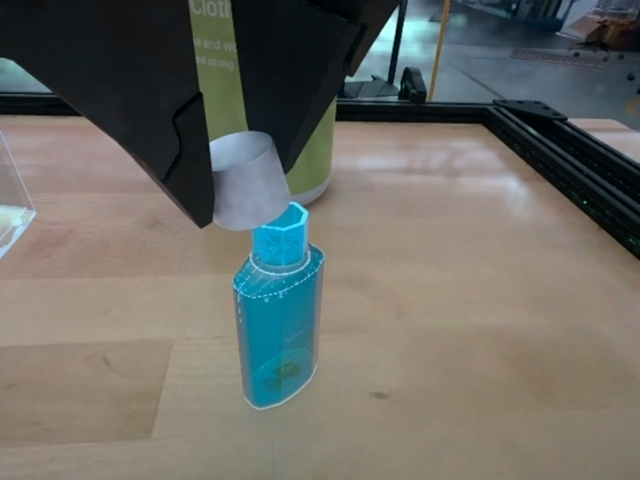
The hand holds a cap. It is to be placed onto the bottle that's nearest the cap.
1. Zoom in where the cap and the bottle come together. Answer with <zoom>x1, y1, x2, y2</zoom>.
<zoom>130, 40, 350, 260</zoom>
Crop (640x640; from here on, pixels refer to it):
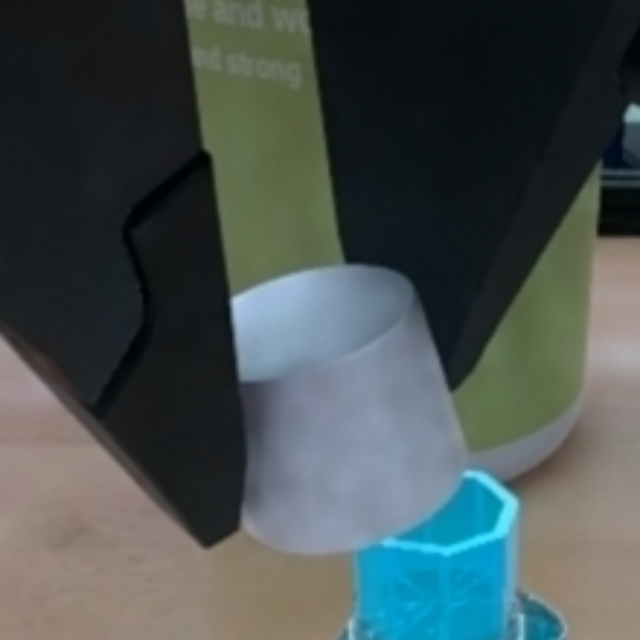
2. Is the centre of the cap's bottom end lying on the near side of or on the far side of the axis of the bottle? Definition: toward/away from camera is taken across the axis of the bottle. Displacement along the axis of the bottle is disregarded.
Near side
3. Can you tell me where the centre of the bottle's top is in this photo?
(436, 507)
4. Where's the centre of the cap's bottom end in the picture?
(355, 483)
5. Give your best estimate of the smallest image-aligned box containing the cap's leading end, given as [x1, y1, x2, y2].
[242, 420, 469, 556]
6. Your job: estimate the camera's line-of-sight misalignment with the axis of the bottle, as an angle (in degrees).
57°
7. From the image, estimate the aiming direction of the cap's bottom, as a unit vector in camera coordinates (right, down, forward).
[0.19, 0.77, 0.62]
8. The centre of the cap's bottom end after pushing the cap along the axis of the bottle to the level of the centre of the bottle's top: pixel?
(359, 544)
